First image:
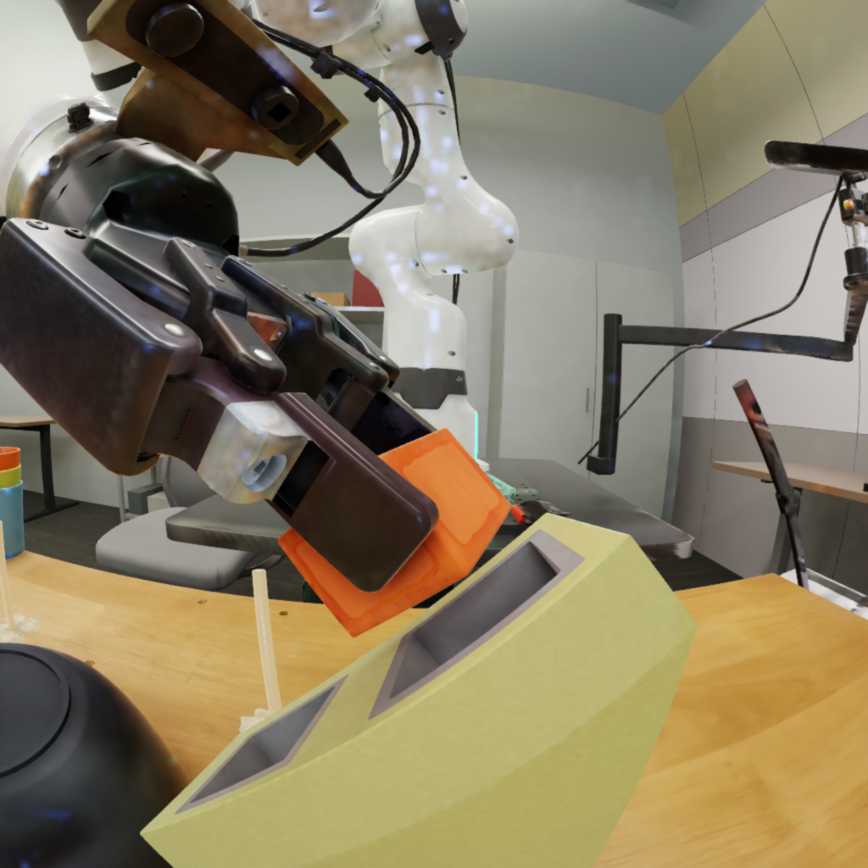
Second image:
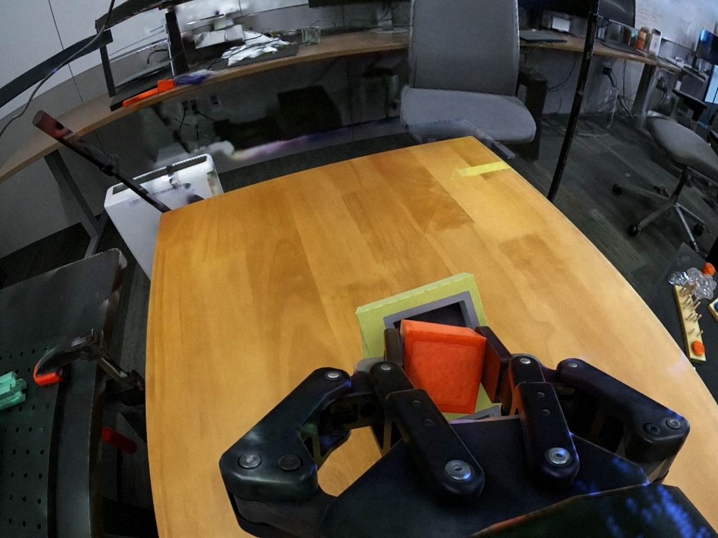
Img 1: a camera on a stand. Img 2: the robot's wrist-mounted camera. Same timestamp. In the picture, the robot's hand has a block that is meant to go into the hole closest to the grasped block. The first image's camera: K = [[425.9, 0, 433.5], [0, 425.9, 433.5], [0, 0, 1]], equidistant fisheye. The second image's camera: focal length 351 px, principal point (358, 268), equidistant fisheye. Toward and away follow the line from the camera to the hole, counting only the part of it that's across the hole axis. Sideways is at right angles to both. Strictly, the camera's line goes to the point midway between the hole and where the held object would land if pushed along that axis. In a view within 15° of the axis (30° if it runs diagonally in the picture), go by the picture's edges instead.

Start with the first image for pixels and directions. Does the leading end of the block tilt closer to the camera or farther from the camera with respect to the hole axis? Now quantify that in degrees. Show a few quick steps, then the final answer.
If it were straight, the block would be seen about 83° from end-on
It's seen about 81° from end-on
Its back end leans 83 - 81 = 2° closer to the camera, so its leading end points farther from the camera
Answer: 2 deg farther
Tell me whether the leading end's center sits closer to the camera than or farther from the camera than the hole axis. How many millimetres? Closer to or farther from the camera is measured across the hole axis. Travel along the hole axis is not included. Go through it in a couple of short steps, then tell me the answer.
The first image: leading end at (437, 572), hole at (472, 609)
The second image: leading end at (431, 358), hole at (439, 346)
Let g be the gap along the axis, d the offset away from the first image's camera, and s the offset to the right in the first image
s ≈ -0.4 mm
In the first image it looks 12.5 mm out along the axis: 0.97 g + 0.24 d = 12.5
In the second image it looks -7.2 mm across the axis (right is positive): -0.99 d + 0.11 s = -7.2
Solving: g = 11.1 mm, d = 7.2 mm
Answer: 7.2 mm farther
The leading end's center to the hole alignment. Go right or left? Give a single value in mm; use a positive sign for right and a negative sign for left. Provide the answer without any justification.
+0.4
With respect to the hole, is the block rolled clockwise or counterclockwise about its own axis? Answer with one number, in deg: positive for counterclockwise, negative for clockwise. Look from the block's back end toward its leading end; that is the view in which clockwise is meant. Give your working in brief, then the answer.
Across its leading end, its midline runs from (387, 602) to (497, 534)
Matched to the hole, that would run from (377, 615) to (499, 524)
So it's rolled about 25° clockwise
Answer: -25
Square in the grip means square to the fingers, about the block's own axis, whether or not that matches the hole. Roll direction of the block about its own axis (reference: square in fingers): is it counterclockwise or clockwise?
clockwise
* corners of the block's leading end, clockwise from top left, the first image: (415, 571), (513, 506), (472, 573), (351, 640)
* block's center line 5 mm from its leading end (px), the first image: (424, 556)
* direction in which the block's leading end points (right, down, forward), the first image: [0.62, 0.78, -0.10]
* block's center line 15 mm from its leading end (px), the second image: (436, 366)
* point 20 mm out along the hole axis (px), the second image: (446, 356)
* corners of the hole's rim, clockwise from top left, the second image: (392, 322), (464, 298), (483, 367), (414, 391)
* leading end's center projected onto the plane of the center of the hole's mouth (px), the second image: (428, 352)
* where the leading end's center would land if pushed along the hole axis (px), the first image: (466, 605)
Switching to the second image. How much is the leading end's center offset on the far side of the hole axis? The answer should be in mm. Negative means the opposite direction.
+0.1
